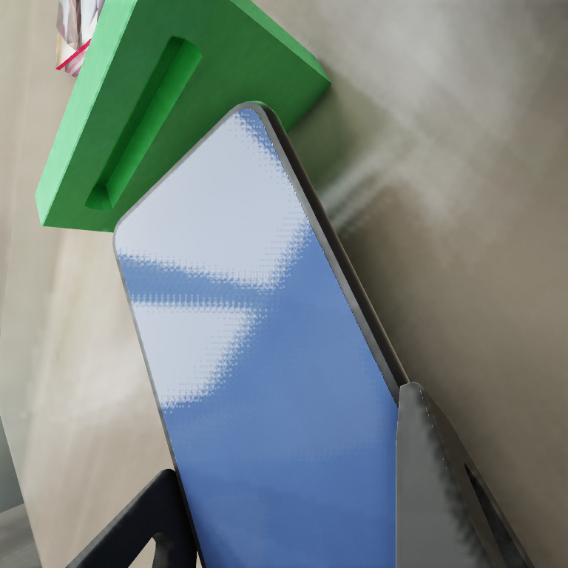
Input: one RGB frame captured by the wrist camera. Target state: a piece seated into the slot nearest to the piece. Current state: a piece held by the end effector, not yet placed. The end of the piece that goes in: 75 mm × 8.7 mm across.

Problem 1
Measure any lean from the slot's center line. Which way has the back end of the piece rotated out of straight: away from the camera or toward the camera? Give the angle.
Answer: Away from the camera, 2°

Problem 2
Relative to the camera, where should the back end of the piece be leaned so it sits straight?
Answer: Toward the camera

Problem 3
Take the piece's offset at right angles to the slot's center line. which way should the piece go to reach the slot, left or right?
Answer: left

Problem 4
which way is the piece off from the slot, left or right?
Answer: right

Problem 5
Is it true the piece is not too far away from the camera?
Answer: Yes

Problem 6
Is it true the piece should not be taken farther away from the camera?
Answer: No

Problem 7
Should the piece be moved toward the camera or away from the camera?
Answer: away from the camera

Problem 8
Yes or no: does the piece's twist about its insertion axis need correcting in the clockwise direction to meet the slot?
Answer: No
